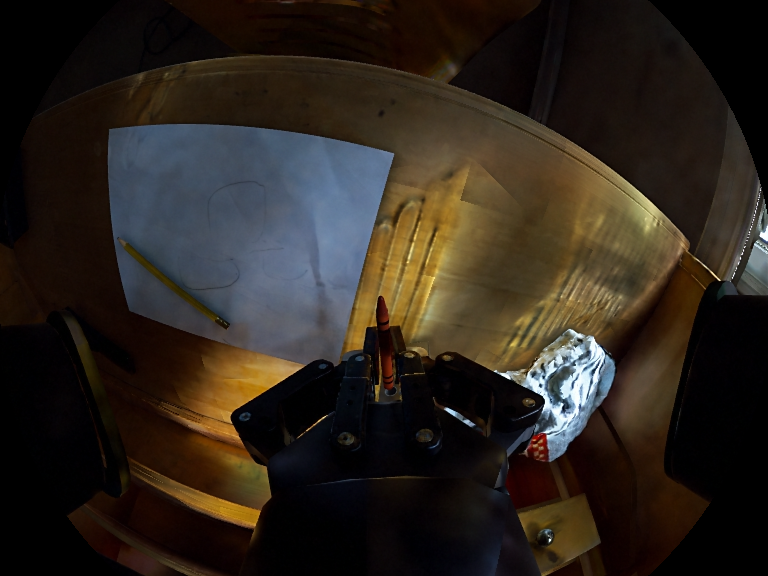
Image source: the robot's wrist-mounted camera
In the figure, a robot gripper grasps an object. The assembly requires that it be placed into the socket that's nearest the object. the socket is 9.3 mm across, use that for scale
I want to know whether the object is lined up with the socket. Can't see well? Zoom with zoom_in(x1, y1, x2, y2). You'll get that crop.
zoom_in(330, 330, 430, 430)
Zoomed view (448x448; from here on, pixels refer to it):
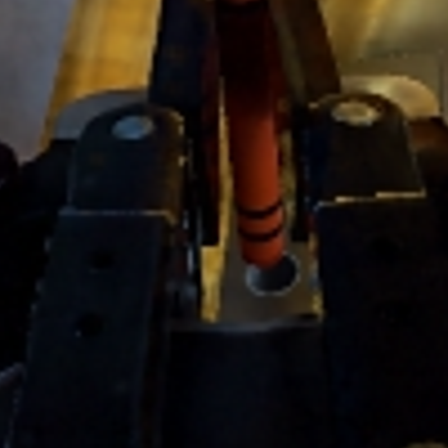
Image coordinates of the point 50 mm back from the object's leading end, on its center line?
(244, 49)
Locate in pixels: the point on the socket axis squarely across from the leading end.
(263, 244)
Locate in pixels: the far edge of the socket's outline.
(266, 255)
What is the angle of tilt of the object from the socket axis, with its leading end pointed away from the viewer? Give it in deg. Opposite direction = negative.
3
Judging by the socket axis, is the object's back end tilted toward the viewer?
yes
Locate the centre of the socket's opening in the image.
(273, 273)
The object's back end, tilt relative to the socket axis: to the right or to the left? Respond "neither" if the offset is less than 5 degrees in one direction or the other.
right
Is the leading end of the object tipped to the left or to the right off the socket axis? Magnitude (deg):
left, 8 degrees
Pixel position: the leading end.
(261, 252)
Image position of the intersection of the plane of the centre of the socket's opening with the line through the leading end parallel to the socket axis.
(271, 281)
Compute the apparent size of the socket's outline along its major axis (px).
50 px
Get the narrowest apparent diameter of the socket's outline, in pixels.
38 px
